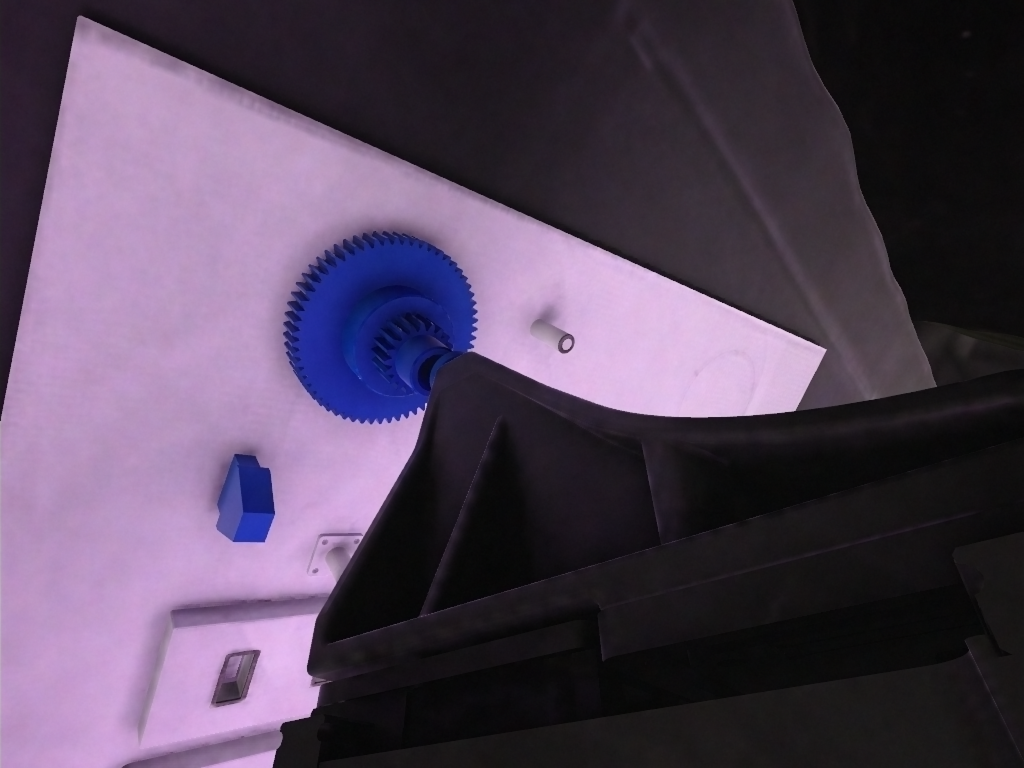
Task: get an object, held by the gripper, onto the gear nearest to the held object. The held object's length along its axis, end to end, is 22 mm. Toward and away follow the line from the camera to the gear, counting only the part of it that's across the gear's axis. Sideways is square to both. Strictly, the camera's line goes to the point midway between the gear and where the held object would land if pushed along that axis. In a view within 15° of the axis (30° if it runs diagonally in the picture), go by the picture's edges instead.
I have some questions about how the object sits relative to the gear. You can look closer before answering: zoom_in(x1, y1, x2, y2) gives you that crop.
zoom_in(390, 310, 530, 450)
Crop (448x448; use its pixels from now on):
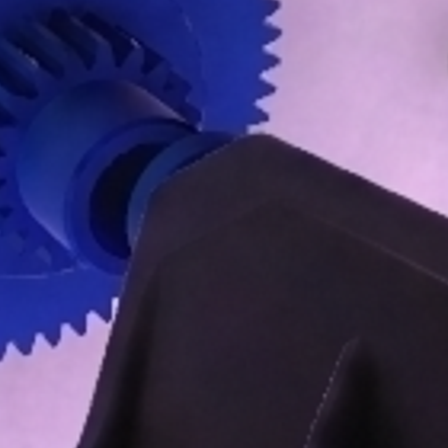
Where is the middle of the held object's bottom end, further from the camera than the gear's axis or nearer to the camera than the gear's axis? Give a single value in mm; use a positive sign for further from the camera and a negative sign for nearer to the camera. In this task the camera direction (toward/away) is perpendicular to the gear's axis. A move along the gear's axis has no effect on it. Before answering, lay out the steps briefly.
Leading end at (202, 208), gear at (146, 201)
Gap along the axis ≈ 2.5 mm
Pushed straight on, it lands at (188, 198)
Its miss has a component of 30.1 px further from the camera
Scale that way ≈ 9.34 px/mm
Offset = 30.1 / 9.34 = 3.2 mm
Final answer: 3.2
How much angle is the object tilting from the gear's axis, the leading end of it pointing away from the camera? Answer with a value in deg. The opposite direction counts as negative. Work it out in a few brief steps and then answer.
If it were straight, the object would be seen about 37° from end-on
It's seen about 33° from end-on
Its tail end leans 37 - 33 = 4° nearer to the camera, so its leading end points further from the camera
Final answer: 4
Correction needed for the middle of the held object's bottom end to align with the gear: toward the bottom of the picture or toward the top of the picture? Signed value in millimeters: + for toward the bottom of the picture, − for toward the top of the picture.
2.6
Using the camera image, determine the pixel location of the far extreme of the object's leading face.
(254, 252)
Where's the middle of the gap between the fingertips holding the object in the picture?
(268, 204)
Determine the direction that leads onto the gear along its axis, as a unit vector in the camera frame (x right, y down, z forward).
[-0.54, -0.39, 0.74]
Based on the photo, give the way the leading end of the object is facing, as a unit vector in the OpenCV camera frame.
[-0.51, -0.35, 0.78]
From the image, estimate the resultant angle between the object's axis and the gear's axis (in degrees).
4°
